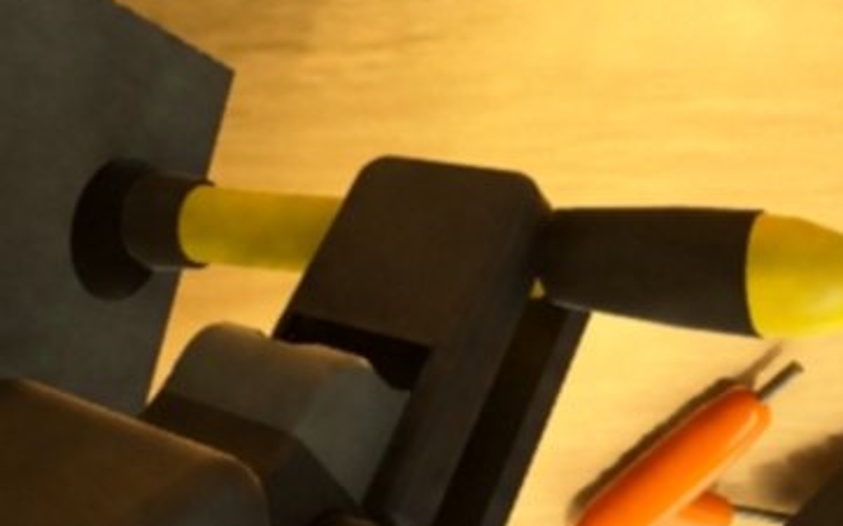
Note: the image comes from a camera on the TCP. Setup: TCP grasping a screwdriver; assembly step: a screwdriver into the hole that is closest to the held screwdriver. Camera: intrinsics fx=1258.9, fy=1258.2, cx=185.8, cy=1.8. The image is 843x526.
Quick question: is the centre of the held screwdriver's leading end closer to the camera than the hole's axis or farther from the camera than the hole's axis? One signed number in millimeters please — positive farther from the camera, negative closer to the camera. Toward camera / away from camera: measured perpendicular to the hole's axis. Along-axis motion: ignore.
4.2
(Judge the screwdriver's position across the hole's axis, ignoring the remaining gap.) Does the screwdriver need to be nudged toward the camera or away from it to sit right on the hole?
Toward it
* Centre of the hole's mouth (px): (121, 228)
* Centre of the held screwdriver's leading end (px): (148, 219)
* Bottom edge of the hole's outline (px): (106, 302)
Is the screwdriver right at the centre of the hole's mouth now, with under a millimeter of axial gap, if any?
Yes
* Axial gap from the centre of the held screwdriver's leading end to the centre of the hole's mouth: 0.6 mm
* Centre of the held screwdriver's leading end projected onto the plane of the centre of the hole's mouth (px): (145, 218)
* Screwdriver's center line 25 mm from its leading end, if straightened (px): (308, 251)
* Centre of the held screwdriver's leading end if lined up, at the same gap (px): (125, 229)
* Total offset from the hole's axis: 4.6 mm
